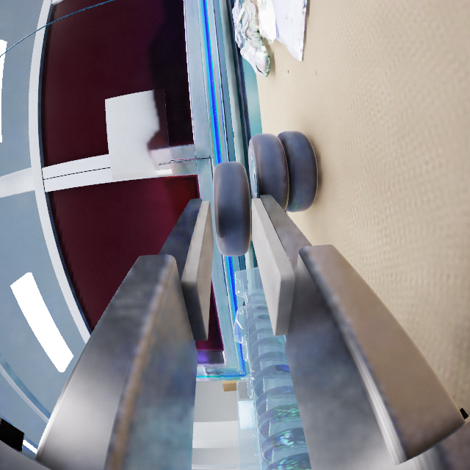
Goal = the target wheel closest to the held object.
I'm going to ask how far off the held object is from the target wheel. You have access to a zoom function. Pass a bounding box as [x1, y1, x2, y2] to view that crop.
[110, 60, 390, 340]
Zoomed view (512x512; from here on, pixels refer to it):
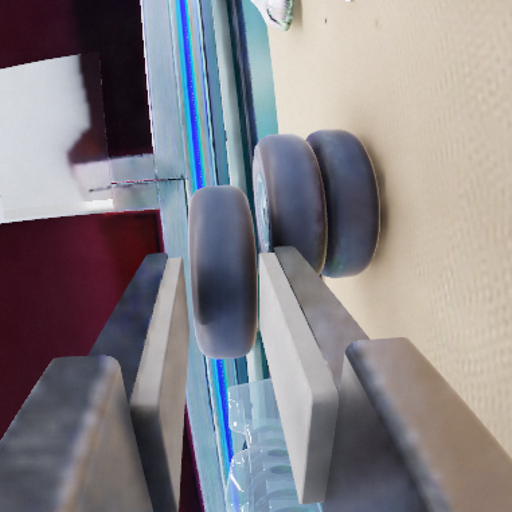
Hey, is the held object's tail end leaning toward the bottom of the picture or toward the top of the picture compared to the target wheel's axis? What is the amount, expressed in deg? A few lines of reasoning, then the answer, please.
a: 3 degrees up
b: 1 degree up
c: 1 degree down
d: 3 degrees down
Leading end at (250, 270)
10 mm back along its center line: (211, 272)
If it were straight, that would be at (211, 275)
The difference has a component of 2.2 px toward the top of the picture
At about 3.93 px/mm, that's 2.2 / 3.93 = 0.6 mm
Its tail end leans asin(0.6 / 10) = 3° that way, so its leading end points toward the bottom of the picture
Final answer: a
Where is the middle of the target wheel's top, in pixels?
(260, 211)
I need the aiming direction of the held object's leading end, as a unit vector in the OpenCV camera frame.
[1.00, -0.06, 0.03]
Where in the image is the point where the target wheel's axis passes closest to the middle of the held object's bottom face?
(241, 213)
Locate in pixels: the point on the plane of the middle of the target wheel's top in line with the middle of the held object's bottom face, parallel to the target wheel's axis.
(272, 268)
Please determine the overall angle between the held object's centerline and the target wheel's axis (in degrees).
3
